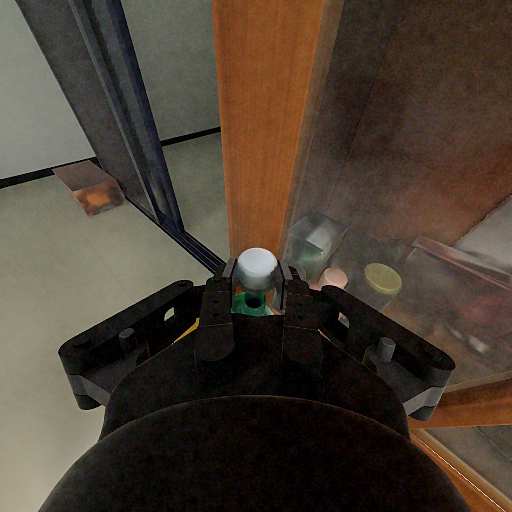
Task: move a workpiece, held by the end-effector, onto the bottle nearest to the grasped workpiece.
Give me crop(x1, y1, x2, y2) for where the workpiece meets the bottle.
crop(200, 240, 300, 340)
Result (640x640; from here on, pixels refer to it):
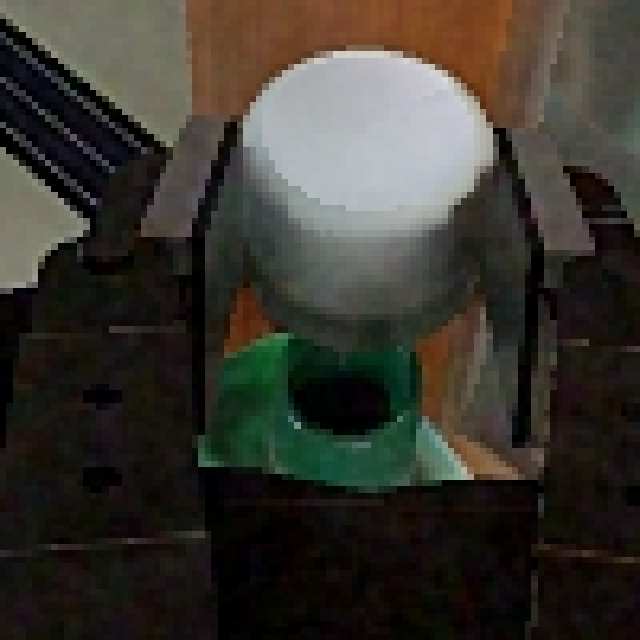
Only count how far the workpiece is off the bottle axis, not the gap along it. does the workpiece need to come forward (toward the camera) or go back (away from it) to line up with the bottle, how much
forward, 2.3 mm
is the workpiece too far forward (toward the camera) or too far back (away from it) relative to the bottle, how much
too far back, 2.3 mm
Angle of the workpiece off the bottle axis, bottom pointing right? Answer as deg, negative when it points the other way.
1
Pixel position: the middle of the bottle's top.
[349, 378]
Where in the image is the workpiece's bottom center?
[361, 251]
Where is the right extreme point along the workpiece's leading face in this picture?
[479, 260]
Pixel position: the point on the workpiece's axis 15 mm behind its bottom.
[365, 177]
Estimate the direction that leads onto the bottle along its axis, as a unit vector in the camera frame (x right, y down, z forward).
[-0.05, 0.67, 0.74]
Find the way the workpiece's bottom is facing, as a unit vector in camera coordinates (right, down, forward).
[-0.03, 0.69, 0.72]
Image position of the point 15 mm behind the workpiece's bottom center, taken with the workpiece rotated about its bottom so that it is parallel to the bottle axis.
[367, 180]
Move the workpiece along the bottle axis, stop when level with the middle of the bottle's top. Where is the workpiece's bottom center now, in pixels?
[351, 364]
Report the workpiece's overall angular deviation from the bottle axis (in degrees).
2
